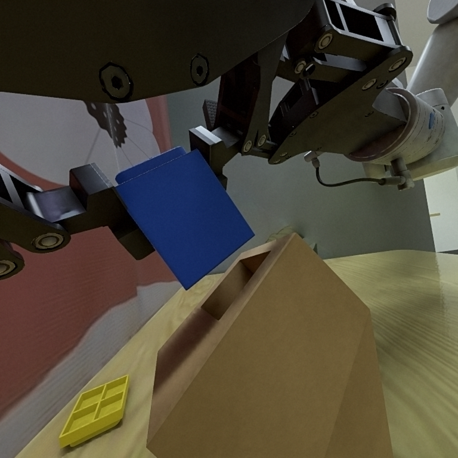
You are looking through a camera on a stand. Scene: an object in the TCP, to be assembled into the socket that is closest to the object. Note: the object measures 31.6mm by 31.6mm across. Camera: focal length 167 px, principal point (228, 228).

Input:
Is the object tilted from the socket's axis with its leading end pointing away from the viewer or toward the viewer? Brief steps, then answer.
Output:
Leading end at (212, 258)
30 mm back along its center line: (172, 201)
If it were straight, that would be at (163, 209)
The difference has a component of 2.0 px toward the viewer
At about 0.75 px/mm, that's 2.0 / 0.75 = 2.7 mm
Its tail end leans asin(2.7 / 30) = 5° that way, so its leading end points away from the viewer
Answer: Away

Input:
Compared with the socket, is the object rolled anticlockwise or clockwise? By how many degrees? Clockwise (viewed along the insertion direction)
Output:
Clockwise, 6°

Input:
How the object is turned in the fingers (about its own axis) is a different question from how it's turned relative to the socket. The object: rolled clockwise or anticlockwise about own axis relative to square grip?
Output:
Clockwise

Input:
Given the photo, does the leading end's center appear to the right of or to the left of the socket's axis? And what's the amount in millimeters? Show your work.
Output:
Leading end at (212, 258), socket at (232, 281)
Gap along the axis ≈ 14.2 mm
Pushed straight in, it lands at (235, 281)
Its miss has a component of 2.3 px to the right
Scale that way ≈ 2.27 px/mm
Offset = 2.3 / 2.27 = 1.0 mm
Answer: Right, 1.0 mm

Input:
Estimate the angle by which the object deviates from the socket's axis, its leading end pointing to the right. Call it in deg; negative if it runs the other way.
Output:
-9
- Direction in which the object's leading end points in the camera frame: [0.56, 0.82, 0.09]
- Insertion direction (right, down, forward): [0.70, 0.71, 0.03]
